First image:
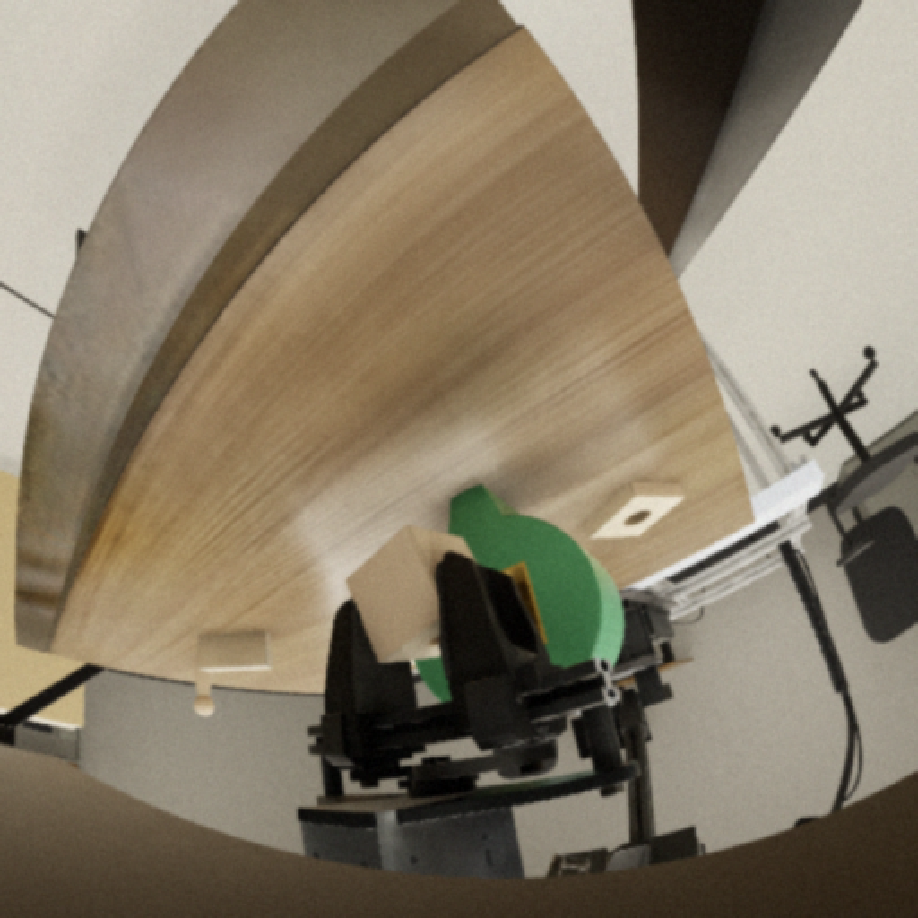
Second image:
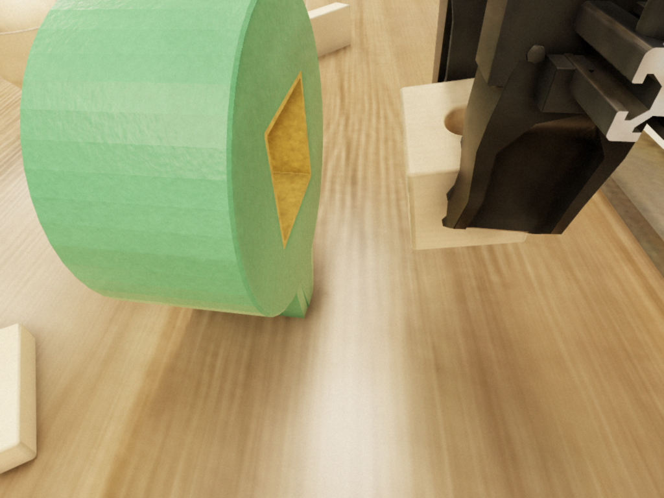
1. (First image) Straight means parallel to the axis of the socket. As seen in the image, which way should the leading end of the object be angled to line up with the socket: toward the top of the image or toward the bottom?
bottom
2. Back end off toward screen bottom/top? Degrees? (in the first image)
Toward screen bottom, 9°
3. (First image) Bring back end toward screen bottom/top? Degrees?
Toward screen top, 9°
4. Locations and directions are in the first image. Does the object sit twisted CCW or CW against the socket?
It sits twisted 13° CCW.
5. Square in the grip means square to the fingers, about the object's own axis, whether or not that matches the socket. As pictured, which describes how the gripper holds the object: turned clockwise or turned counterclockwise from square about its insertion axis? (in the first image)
It's held turned counterclockwise from square.
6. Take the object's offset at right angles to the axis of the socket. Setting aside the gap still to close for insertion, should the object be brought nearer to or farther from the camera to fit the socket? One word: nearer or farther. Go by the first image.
nearer
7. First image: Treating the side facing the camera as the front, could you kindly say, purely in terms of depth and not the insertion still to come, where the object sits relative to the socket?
Behind it
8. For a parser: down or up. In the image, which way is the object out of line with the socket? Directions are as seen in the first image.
up
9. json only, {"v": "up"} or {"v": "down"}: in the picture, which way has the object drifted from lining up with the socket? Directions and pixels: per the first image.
{"v": "up"}
